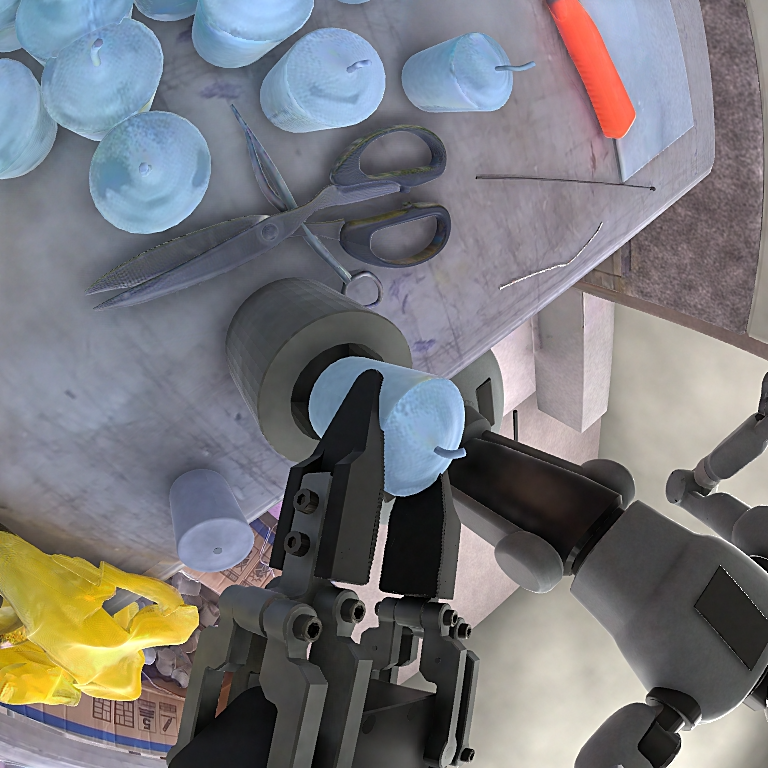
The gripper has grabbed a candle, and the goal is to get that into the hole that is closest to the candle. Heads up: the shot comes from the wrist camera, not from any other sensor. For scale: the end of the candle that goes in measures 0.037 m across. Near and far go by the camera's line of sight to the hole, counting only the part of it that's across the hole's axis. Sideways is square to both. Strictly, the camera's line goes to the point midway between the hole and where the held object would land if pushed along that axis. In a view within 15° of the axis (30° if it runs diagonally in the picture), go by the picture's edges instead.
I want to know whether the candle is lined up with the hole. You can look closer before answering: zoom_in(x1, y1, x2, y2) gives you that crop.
zoom_in(280, 310, 570, 600)
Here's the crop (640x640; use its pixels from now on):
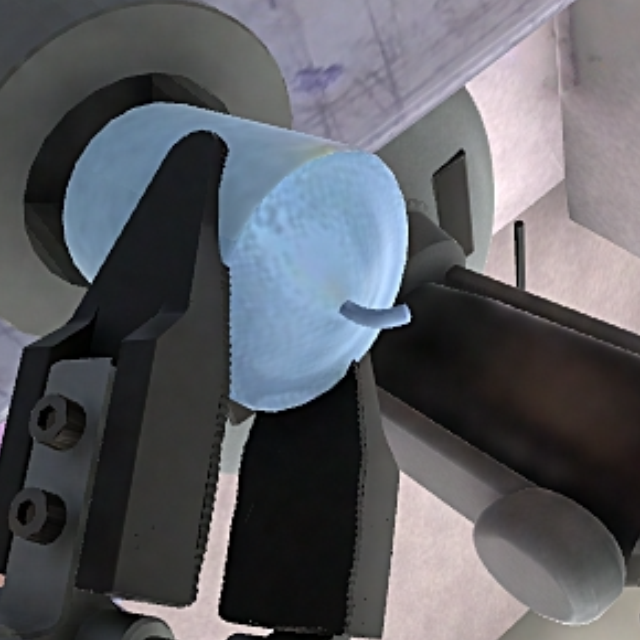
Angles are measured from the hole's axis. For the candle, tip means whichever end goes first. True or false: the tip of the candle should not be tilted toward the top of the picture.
False
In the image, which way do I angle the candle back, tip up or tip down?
Tip up
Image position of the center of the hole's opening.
(137, 187)
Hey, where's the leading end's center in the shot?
(145, 198)
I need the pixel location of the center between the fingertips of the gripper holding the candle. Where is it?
(271, 198)
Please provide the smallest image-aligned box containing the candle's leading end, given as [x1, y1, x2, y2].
[58, 100, 222, 292]
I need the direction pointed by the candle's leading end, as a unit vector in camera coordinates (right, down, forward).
[-0.64, -0.26, 0.72]
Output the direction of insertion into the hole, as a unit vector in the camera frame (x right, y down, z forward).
[-0.53, -0.43, 0.73]
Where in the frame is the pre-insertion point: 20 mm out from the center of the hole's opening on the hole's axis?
(196, 245)
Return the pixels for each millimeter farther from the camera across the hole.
4.6
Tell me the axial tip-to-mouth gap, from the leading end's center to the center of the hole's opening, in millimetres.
3.6 mm
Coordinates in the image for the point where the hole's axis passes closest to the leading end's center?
(147, 196)
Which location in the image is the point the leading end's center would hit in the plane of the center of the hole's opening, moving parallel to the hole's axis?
(136, 188)
